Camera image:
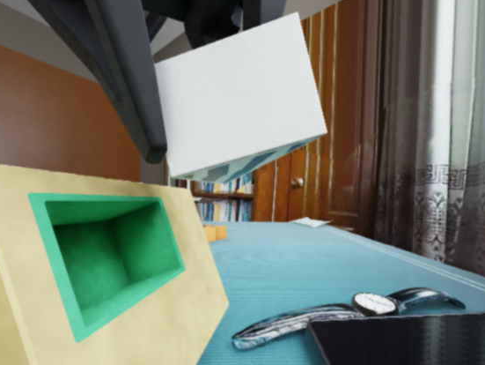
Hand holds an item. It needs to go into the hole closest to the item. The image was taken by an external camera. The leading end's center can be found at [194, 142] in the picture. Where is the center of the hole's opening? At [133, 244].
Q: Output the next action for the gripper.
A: Swing the item's tail end 4.4° up in the image and 4.4° farther from the camera, pivoting on its leading end. Shift the item 24 mm down in the image and 14 mm closer to the camera. Then push it straight in.

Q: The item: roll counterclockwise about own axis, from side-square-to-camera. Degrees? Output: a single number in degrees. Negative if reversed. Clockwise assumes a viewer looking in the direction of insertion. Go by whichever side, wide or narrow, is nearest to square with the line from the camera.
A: -20.4
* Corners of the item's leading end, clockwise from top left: [140, 67], [208, 122], [224, 184], [170, 178]
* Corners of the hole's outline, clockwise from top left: [43, 200], [158, 201], [181, 267], [85, 328]
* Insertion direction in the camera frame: [-0.94, 0.33, 0.07]
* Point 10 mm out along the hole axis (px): [161, 234]
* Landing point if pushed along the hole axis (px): [125, 169]
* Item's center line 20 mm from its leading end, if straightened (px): [247, 122]
